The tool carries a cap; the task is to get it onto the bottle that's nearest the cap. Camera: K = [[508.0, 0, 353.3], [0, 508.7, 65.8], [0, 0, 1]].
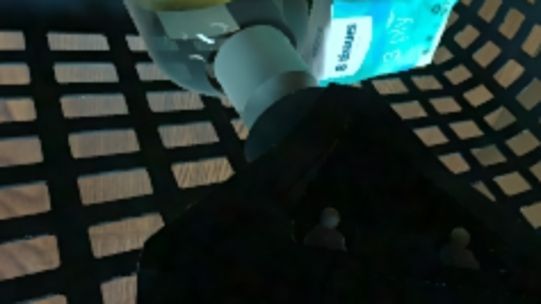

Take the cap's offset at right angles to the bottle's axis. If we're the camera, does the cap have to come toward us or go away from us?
away from us
